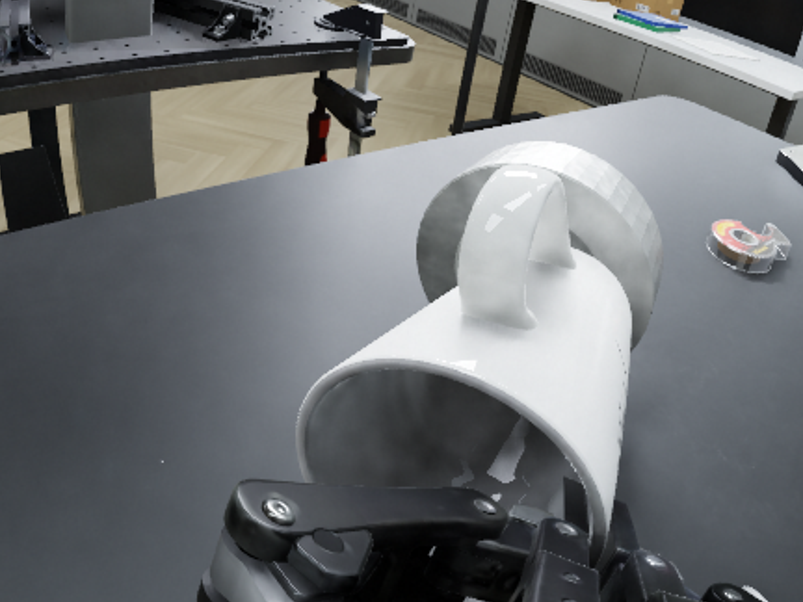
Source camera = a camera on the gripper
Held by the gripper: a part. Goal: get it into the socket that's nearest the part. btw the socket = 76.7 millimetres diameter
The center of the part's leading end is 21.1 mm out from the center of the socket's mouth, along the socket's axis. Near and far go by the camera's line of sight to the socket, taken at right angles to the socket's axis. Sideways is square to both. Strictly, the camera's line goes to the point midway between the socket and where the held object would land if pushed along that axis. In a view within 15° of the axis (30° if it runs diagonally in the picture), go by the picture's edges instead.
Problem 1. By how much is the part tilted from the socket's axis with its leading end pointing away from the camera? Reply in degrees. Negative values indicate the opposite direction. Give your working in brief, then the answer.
If it were straight, the part would be seen about 38° from end-on
It's seen about 27° from end-on
Its tail end leans 38 - 27 = 11° toward the camera, so its leading end points away from the camera
Answer: +11
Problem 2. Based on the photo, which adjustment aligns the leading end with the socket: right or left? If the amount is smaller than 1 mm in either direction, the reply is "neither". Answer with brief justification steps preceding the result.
Leading end at x=553, y=318, socket at x=526, y=283
Gap along the axis ≈ 21.1 mm
Pushed straight in, it lands at x=566, y=294
Its miss has a component of 39.7 px right
Scale that way ≈ 2.11 px/mm
Offset = 39.7 / 2.11 = 18.8 mm
Answer: left
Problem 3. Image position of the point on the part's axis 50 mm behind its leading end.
x=521, y=369
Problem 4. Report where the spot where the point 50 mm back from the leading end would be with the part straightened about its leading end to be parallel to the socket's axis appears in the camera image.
x=513, y=388
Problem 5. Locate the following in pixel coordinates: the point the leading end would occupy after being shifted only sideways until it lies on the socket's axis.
x=510, y=306
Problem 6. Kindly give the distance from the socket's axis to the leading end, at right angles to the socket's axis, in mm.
20.2 mm
